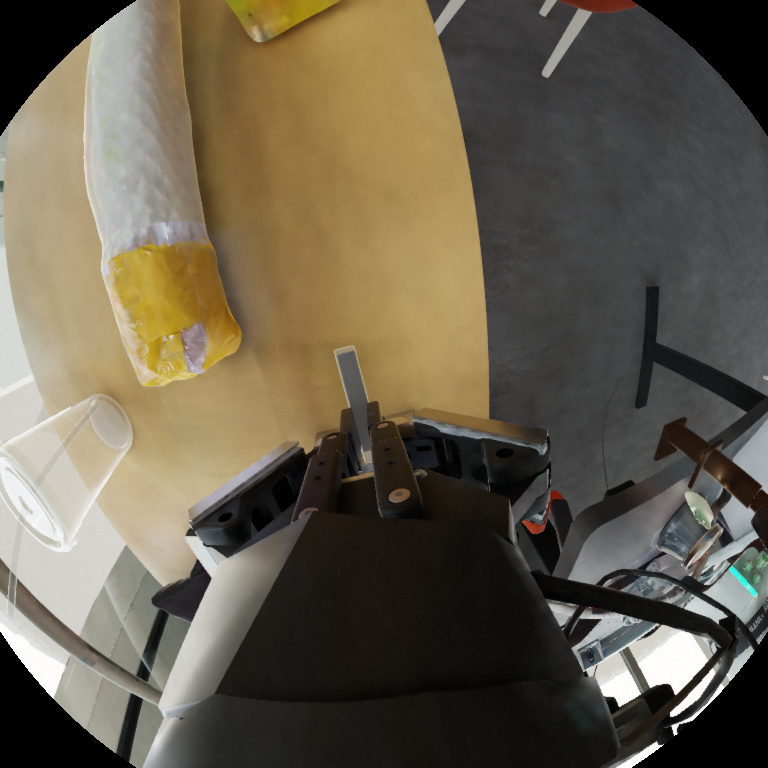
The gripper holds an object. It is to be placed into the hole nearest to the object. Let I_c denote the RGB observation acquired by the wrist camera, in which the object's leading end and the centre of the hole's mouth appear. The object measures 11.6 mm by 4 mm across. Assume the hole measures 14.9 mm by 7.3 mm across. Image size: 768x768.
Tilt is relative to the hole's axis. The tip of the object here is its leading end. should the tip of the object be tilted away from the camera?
yes

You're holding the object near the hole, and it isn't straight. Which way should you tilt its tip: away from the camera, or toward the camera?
away

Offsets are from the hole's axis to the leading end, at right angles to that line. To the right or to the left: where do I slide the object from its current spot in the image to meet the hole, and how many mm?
To the left, 3.8 mm
